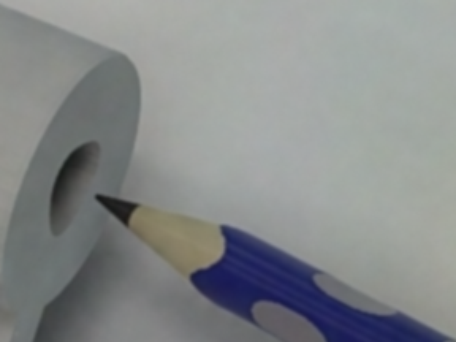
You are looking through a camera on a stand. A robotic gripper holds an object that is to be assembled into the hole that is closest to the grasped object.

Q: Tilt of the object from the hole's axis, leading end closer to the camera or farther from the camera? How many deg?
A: 8° farther

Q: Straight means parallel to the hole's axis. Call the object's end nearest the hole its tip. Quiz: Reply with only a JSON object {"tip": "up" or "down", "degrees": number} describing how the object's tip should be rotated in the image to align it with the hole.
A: {"tip": "down", "degrees": 4}

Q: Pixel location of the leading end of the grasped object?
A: (96, 196)

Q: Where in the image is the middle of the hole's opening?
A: (73, 185)

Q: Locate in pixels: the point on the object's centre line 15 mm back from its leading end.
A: (226, 264)

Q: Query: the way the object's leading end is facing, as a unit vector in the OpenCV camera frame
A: [-0.75, -0.43, 0.50]

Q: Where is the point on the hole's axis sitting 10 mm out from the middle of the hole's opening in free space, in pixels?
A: (167, 225)

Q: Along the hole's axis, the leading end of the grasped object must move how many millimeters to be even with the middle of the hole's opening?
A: 2.6 mm

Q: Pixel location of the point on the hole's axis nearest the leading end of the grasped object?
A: (97, 196)

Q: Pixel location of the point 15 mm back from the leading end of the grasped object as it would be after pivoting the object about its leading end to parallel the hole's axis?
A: (239, 256)

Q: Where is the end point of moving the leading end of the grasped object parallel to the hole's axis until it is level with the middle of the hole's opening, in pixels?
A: (71, 185)

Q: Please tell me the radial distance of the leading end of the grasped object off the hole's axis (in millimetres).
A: 0.5
